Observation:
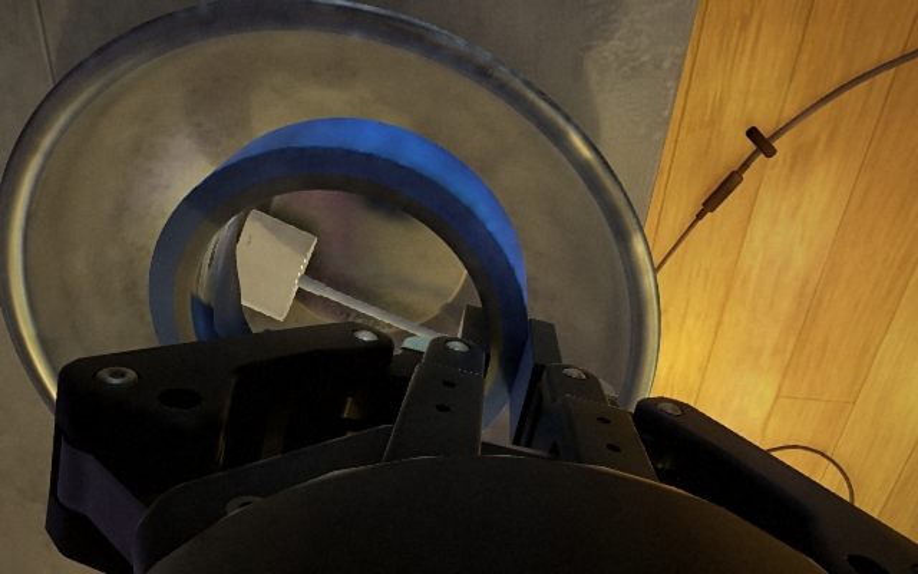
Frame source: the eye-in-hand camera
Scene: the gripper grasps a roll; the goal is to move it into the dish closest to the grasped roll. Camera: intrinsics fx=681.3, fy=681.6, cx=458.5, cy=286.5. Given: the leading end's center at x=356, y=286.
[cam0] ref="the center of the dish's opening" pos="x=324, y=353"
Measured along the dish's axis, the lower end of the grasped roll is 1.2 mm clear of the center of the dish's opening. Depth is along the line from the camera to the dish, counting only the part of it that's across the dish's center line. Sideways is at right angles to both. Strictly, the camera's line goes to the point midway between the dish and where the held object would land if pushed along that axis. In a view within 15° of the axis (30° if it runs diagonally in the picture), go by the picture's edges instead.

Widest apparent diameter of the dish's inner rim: 641 px
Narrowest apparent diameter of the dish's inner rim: 518 px
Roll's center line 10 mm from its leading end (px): x=349, y=304
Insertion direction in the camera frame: [0.06, -0.48, 0.87]
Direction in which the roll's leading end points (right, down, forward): [0.06, -0.48, 0.87]
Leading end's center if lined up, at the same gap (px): x=323, y=355
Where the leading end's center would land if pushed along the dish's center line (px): x=357, y=284
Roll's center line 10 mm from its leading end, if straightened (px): x=349, y=304

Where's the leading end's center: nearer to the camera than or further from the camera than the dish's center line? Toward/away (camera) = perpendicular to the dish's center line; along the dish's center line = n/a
Nearer

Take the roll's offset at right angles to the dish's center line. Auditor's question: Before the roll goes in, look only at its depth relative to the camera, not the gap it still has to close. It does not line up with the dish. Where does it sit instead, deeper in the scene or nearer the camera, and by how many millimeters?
Nearer the camera, 26.7 mm

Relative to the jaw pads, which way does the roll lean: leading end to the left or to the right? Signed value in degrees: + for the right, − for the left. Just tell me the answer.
-4
